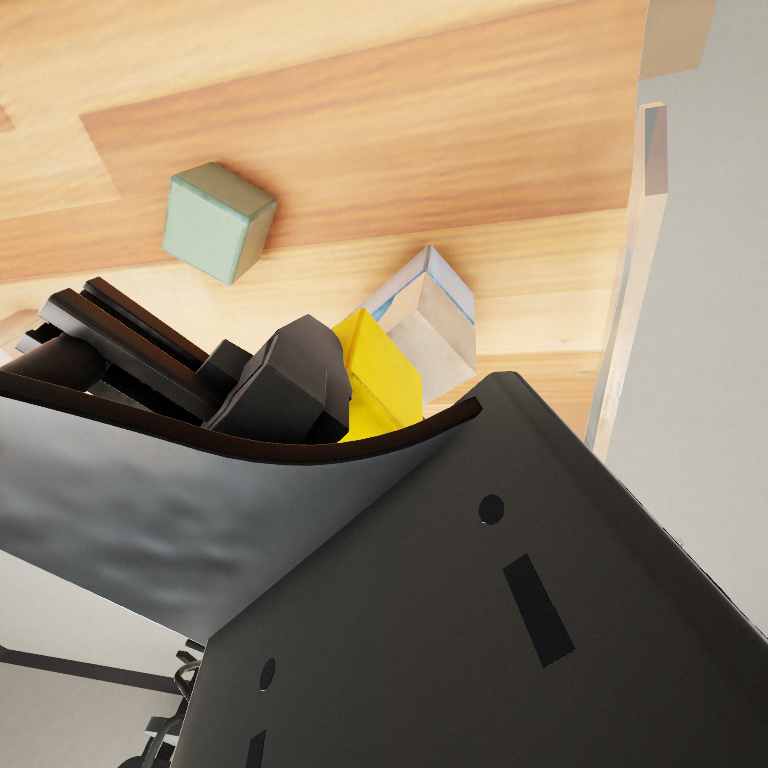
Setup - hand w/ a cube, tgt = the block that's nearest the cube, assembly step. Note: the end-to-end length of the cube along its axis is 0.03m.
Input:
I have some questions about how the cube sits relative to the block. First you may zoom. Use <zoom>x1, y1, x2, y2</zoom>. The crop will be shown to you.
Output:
<zoom>140, 60, 600, 520</zoom>
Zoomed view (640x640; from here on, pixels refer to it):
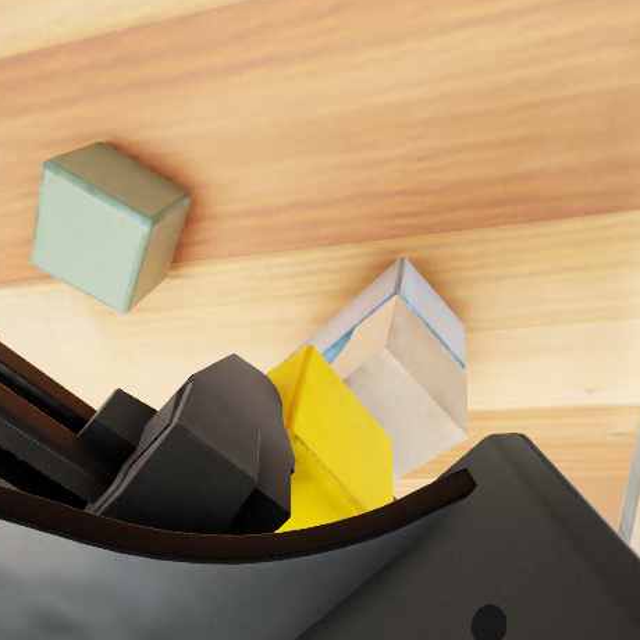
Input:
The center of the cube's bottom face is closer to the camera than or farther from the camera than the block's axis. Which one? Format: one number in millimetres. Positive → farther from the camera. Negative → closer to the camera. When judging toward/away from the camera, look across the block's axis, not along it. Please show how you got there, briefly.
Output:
Leading end at (301, 426), block at (332, 459)
Gap along the axis ≈ 12.1 mm
Pushed straight on, it lands at (313, 395)
Its miss has a component of 55.1 px closer to the camera
Scale that way ≈ 3.32 px/mm
Offset = 55.1 / 3.32 = 16.6 mm
Answer: -16.6
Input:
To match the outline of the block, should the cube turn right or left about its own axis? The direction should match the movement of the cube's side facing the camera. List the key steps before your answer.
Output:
Across its leading end, its midline runs from (257, 378) to (341, 469)
Matched to the block, that would run from (251, 382) to (347, 465)
So it's rolled about 7° right
Answer: left
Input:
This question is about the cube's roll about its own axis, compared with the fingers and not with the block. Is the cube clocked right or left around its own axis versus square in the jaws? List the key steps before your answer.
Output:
Across its leading end, its midline runs from (257, 378) to (341, 469)
Square in the fingers, that would run from (250, 383) to (348, 465)
So it's rolled about 8° right
Answer: right
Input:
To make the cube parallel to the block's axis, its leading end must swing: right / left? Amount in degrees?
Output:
5° right
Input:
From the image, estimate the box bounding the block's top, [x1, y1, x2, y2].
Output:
[214, 347, 470, 540]
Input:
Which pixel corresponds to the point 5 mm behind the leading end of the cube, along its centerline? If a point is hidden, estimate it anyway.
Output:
(298, 440)
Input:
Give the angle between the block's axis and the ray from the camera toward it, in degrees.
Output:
41
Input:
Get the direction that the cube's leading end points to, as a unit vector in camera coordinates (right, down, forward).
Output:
[0.07, -0.60, 0.80]
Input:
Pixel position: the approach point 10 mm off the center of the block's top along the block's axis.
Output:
(324, 486)
